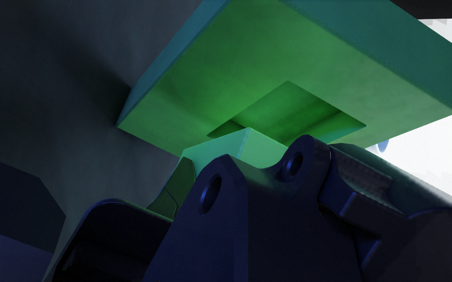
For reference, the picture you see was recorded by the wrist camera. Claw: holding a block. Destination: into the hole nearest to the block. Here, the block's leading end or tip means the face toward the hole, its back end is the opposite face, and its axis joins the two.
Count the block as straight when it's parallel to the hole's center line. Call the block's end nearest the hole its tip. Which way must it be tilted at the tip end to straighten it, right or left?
left

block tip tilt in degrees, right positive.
3

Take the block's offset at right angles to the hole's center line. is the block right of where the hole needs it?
no

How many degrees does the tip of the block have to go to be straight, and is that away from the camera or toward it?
8°, away from the camera

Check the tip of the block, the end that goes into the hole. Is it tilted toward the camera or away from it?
Toward the camera

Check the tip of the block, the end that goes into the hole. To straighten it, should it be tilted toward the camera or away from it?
Away from it

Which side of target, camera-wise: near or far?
Near.

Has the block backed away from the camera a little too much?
No
